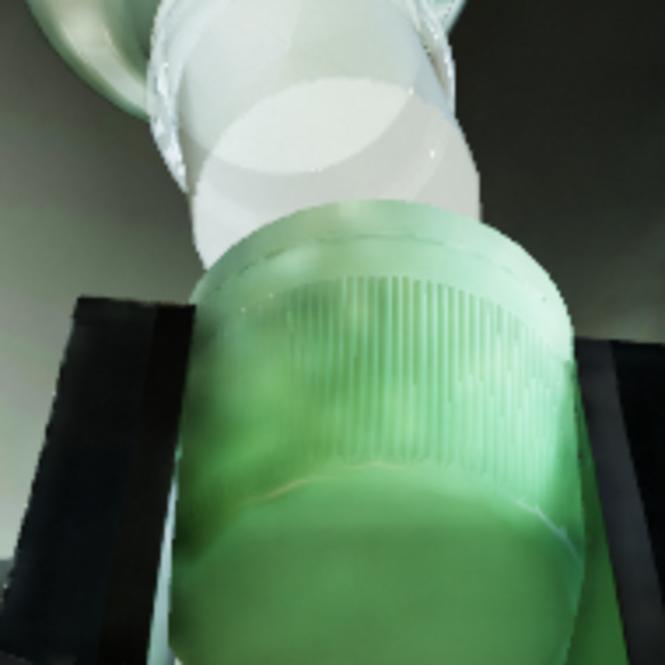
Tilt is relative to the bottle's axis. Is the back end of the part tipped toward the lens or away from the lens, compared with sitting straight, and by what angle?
Away from the lens, 10°

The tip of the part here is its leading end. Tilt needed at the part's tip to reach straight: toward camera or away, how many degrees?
Away, 10°

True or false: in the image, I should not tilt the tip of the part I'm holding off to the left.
False

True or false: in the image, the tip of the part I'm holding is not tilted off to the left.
True
